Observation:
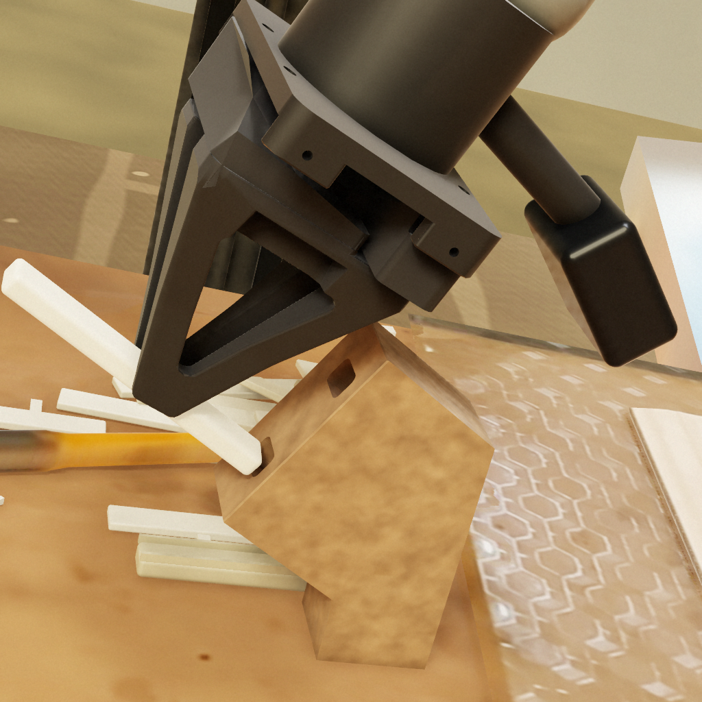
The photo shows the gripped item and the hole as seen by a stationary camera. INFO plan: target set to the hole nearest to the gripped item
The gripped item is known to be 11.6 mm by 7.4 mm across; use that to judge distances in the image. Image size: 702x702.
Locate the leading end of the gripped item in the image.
(255, 460)

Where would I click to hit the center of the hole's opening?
(261, 456)

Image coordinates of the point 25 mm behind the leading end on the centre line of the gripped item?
(192, 412)

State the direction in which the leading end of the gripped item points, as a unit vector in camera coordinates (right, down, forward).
[0.69, 0.58, 0.44]

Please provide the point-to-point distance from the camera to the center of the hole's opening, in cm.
45.1 cm

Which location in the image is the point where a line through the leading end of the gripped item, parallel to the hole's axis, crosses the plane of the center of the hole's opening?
(258, 462)

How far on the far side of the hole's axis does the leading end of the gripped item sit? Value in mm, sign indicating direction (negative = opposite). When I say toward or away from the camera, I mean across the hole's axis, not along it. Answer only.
-0.9

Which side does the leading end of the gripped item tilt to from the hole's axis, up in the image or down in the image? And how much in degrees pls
Down, 0.4 degrees

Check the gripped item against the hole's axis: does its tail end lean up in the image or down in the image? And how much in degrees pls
Up, 0.4 degrees

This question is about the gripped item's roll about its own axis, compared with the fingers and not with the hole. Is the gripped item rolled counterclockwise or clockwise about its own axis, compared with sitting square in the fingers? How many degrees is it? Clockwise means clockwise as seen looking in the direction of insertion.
Clockwise, 6.6 degrees

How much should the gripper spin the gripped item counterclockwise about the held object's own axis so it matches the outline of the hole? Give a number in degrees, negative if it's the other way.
6.4

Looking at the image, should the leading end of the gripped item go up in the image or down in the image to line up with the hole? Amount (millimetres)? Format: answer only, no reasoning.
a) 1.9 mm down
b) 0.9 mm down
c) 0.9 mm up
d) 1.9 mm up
d
